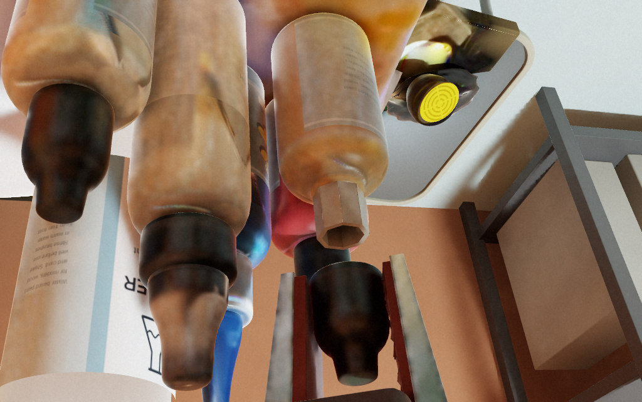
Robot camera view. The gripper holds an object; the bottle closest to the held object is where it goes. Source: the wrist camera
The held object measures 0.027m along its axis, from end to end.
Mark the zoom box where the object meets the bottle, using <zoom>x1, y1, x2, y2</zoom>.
<zoom>190, 120, 460, 390</zoom>
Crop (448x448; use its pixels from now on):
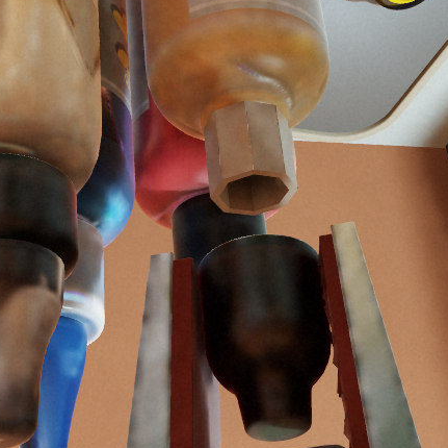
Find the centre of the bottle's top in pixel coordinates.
[253, 193]
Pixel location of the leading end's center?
[258, 265]
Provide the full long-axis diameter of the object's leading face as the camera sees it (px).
122 px
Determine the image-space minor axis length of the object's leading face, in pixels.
61 px
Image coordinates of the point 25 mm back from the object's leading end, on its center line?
[276, 416]
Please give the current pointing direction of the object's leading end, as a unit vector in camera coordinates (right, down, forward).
[-0.08, -0.80, 0.60]
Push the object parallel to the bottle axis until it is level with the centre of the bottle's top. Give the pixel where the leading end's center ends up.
[247, 178]
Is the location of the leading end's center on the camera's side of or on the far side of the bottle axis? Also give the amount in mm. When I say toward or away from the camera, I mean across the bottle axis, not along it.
camera's side, 4.9 mm
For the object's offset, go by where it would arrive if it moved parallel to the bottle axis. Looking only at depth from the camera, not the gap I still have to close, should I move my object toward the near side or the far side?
Toward the far side.
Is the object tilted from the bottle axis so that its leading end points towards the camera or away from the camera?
away
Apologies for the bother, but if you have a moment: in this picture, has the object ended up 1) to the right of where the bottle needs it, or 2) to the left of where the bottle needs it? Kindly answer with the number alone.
2
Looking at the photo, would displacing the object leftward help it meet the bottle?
No
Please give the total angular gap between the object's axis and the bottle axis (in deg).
3 degrees
